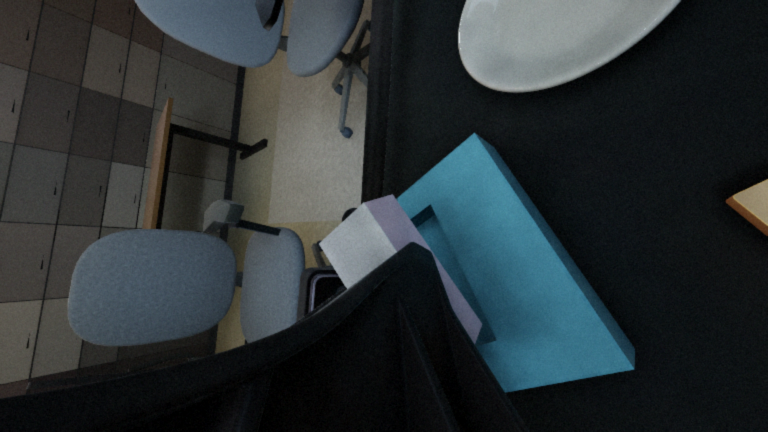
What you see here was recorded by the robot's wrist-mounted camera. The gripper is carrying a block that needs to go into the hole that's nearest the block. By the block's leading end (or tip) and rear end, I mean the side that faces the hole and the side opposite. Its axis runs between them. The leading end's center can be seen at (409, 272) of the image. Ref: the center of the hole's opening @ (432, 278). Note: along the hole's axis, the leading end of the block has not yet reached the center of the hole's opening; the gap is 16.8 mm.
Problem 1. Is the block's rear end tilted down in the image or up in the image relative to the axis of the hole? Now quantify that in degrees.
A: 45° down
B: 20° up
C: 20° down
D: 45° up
C
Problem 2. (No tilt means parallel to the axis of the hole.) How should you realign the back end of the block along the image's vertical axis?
Tilt it up
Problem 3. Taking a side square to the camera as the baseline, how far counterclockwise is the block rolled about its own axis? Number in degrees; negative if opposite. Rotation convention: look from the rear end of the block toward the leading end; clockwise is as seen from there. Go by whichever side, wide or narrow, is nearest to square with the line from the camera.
-9
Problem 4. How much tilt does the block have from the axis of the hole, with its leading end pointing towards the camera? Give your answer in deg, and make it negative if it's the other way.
-8
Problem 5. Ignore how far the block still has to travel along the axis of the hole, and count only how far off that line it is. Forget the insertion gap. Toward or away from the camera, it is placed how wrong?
Too far away from the camera
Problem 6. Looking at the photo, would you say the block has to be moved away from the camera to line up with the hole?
No
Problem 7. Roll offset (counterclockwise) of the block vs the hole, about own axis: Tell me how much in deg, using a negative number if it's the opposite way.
0
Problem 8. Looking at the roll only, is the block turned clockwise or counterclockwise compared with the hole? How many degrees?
0°
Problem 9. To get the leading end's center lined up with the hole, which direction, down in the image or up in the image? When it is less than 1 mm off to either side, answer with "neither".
down
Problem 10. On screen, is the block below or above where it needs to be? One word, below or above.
above
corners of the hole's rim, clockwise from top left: (387, 236), (430, 204), (496, 340), (433, 359)
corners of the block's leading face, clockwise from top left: (350, 230), (392, 193), (482, 324), (424, 345)
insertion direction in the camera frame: [0.69, 0.11, 0.71]
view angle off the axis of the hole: 34°
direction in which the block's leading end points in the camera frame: [0.52, -0.21, 0.83]
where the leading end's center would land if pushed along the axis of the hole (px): (428, 270)
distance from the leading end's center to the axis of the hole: 4.5 mm
